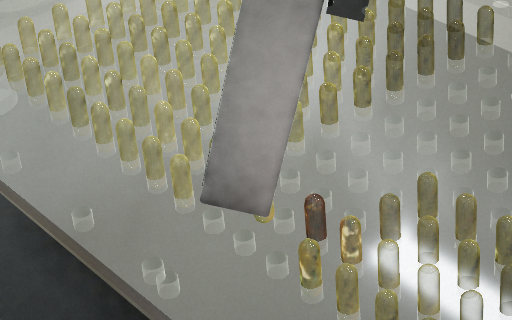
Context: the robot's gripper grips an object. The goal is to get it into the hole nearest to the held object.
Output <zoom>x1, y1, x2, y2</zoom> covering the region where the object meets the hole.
<zoom>240, 190, 340, 290</zoom>
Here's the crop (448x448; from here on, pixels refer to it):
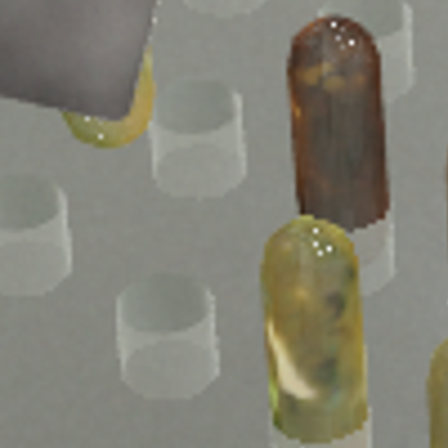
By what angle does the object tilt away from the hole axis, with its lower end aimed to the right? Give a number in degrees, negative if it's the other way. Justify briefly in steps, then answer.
Lower end at (112, 140)
10 mm back along its center line: (95, 12)
If it were straight, that would be at (100, 11)
The difference has a component of 4.6 px to the left
At about 15.97 px/mm, that's 4.6 / 15.97 = 0.3 mm
Its back end leans asin(0.3 / 10) = 2° that way, so its lower end points to the right
Final answer: 2
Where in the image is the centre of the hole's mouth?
(164, 303)
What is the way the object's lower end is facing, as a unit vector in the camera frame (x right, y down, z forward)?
[0.11, 0.83, 0.54]
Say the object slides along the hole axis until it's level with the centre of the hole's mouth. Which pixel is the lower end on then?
(127, 301)
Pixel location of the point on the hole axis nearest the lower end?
(149, 143)
